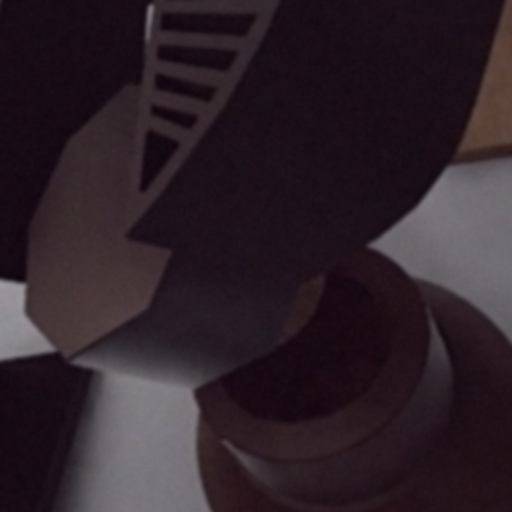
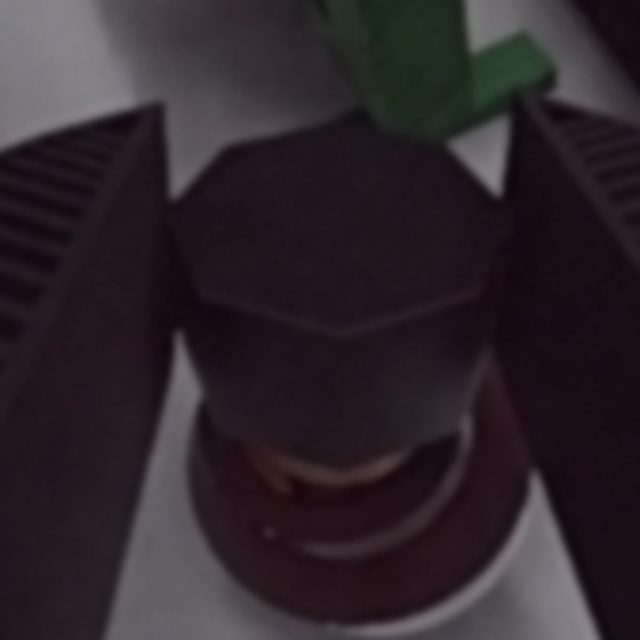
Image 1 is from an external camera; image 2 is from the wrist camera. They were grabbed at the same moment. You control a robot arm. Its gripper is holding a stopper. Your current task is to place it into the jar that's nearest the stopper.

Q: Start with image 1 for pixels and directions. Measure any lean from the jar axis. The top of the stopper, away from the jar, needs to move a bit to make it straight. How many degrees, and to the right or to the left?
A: 23° to the right
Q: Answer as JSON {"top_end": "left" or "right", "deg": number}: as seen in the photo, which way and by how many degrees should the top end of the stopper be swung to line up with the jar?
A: {"top_end": "right", "deg": 23}
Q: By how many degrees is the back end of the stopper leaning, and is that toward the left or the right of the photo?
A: 23°, toward the left.
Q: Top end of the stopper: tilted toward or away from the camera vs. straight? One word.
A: toward
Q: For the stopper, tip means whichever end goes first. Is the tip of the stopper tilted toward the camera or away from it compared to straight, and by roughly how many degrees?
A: Away from the camera, 9°
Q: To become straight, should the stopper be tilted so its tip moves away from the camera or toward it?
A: It should be tilted so its tip moves toward the camera.
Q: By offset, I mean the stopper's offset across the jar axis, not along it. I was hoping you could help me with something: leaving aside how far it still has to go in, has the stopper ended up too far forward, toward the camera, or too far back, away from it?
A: back
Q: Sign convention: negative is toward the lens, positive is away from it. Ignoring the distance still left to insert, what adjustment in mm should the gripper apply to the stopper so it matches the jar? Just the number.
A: -4.4
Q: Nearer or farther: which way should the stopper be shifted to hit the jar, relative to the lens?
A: Nearer
